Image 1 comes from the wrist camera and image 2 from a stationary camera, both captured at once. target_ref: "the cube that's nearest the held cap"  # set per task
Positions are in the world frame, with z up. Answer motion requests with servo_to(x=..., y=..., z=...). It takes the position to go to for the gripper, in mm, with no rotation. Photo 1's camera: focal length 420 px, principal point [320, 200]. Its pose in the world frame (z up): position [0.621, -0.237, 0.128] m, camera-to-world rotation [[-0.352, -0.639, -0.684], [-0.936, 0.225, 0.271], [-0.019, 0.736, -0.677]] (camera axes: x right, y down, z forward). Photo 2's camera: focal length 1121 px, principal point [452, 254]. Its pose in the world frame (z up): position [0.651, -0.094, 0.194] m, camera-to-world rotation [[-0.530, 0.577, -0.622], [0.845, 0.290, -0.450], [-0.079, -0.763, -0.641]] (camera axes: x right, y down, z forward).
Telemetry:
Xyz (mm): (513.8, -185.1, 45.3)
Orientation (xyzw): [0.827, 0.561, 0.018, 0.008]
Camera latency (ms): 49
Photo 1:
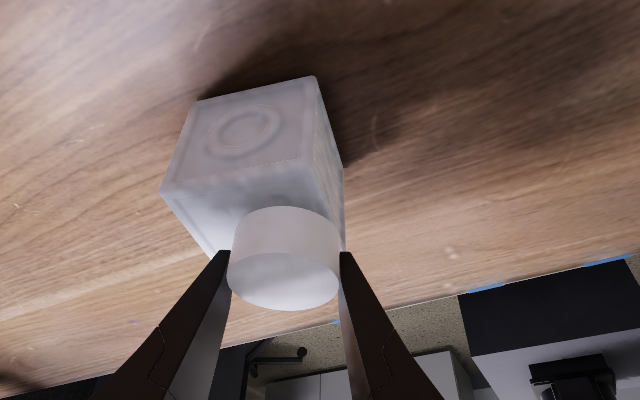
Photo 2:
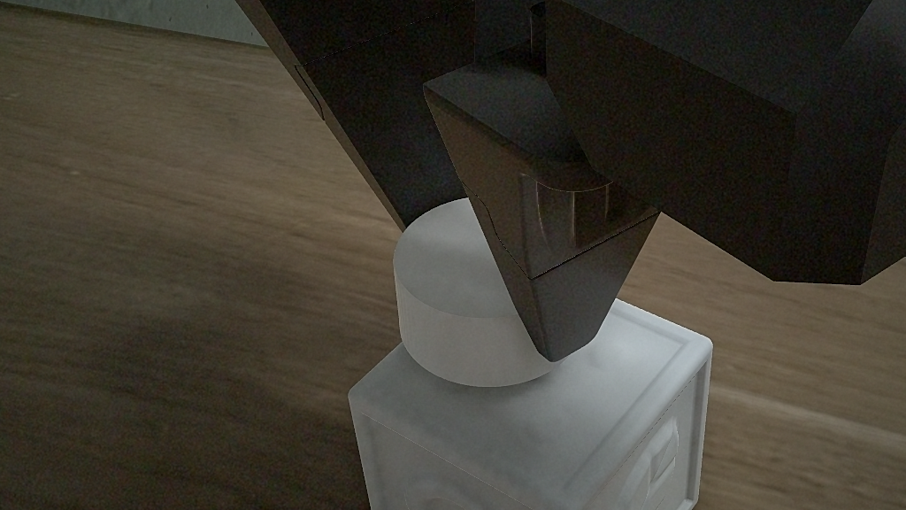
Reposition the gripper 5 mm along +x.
servo_to(x=518.8, y=-185.1, z=45.3)
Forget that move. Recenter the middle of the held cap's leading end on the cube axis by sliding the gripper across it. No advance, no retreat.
servo_to(x=516.3, y=-174.8, z=45.3)
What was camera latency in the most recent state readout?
49 ms
